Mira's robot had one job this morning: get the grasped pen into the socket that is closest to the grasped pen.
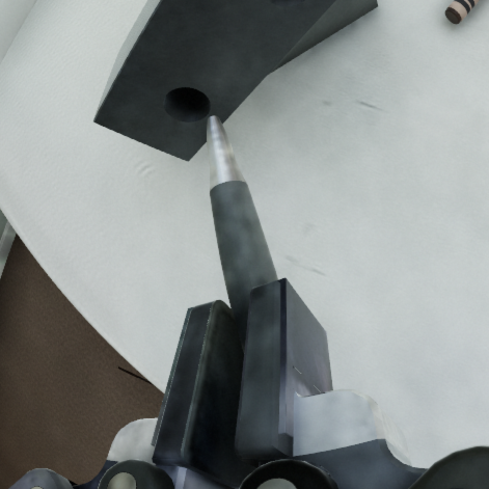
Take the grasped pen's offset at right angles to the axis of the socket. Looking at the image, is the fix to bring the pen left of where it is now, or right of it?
The fix is to bring it left.

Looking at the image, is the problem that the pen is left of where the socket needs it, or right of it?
It's right of it.

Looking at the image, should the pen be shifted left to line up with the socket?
Yes

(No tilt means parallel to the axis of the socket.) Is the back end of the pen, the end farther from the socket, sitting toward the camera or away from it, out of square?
Away from it

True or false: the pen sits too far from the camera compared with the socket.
False

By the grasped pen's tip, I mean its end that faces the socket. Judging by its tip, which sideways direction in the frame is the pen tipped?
Left

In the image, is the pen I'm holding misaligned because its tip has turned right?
No
